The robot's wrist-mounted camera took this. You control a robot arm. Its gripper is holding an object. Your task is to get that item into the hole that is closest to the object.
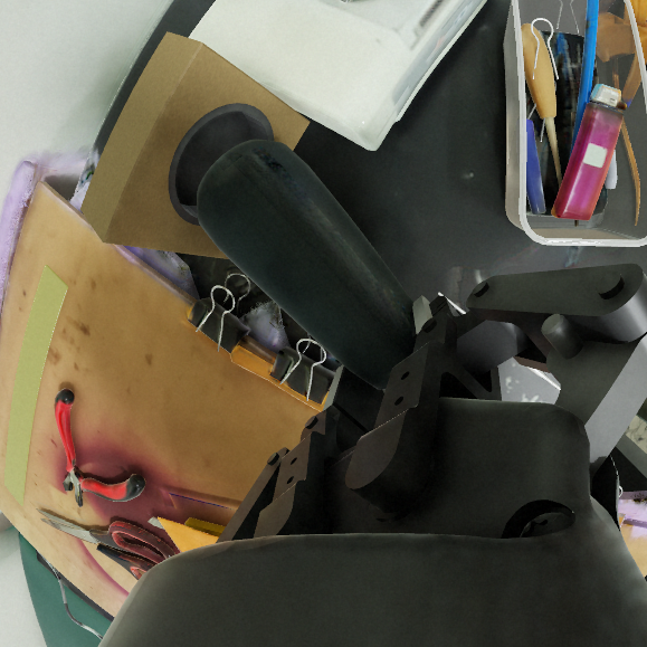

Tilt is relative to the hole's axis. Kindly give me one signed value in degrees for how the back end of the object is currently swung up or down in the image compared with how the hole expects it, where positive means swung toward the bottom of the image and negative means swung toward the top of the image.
+13°
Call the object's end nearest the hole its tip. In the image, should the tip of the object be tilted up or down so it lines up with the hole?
down
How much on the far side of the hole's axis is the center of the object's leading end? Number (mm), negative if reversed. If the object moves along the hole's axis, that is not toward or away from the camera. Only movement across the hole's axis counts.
-0.1
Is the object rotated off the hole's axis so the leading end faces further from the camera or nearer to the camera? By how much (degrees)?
16 degrees nearer
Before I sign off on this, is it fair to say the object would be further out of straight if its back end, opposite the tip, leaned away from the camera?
Yes
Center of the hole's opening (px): (225, 167)
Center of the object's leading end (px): (233, 173)
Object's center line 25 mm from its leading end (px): (267, 212)
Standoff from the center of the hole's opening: 6.9 mm
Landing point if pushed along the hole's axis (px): (224, 167)
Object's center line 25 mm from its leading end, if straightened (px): (269, 198)
